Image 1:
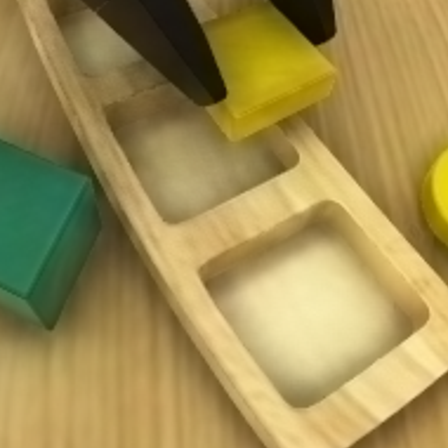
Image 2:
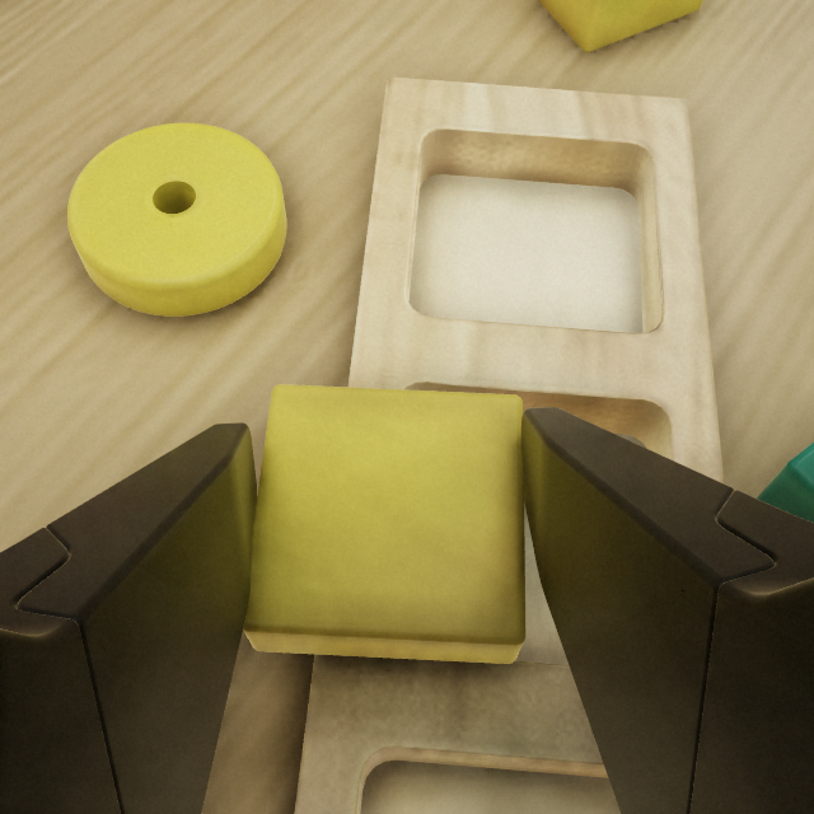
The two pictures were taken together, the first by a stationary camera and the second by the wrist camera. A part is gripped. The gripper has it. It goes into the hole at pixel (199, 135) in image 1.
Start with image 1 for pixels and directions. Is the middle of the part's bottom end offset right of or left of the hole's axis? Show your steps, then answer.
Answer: Leading end at [249, 79], hole at [199, 135]
Gap along the axis ≈ 5.8 mm
Pushed straight in, it lands at [247, 93]
Its miss has a component of 42.5 px right
Scale that way ≈ 3.76 px/mm
Offset = 42.5 / 3.76 = 11.3 mm
Answer: Right

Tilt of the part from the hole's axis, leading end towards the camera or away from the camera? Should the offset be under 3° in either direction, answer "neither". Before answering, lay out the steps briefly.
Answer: Leading end at [249, 79]
10 mm back along its center line: [253, 53]
If it were straight, that would be at [253, 53]
The difference has a component of 0.2 px away from the camera
At about 2.8 px/mm, that's 0.2 / 2.8 = 0.1 mm
Its upper end leans asin(0.1 / 10) = 1° that way, so its leading end points towards the camera
Answer: neither

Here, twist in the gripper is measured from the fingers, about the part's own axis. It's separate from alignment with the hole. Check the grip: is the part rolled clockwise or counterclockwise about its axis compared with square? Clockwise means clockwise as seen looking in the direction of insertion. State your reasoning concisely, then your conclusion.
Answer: Across its leading end, its midline runs from [198, 101] to [295, 59]
Square in the fingers, that would run from [202, 105] to [291, 55]
So it's rolled about 6° clockwise
Answer: Clockwise

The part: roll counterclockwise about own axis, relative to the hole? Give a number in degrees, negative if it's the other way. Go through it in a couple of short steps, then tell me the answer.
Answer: Across its leading end, its midline runs from [198, 101] to [295, 59]
Matched to the hole, that would run from [197, 99] to [296, 60]
So it's rolled about 2° counterclockwise
Answer: 2

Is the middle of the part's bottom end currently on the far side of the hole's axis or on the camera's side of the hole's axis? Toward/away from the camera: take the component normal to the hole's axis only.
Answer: Far side

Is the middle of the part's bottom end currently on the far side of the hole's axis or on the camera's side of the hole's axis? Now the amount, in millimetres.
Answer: 16.1 mm to the far side

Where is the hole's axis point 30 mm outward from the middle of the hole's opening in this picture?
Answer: [204, 55]

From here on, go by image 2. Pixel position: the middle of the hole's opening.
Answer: [531, 515]

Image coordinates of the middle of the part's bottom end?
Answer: [391, 535]

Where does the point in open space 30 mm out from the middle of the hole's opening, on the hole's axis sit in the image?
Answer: [569, 412]

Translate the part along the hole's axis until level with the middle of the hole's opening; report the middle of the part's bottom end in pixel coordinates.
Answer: [391, 550]

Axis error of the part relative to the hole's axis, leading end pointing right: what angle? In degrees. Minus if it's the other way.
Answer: 1
